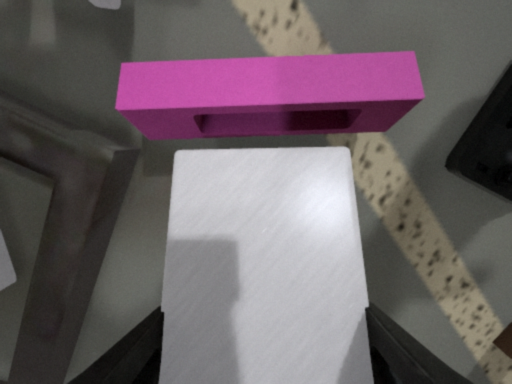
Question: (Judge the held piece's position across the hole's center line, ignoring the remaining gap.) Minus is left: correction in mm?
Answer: 8.4 mm
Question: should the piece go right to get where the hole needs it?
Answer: yes
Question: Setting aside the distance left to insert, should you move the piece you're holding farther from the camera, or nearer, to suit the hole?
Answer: Farther
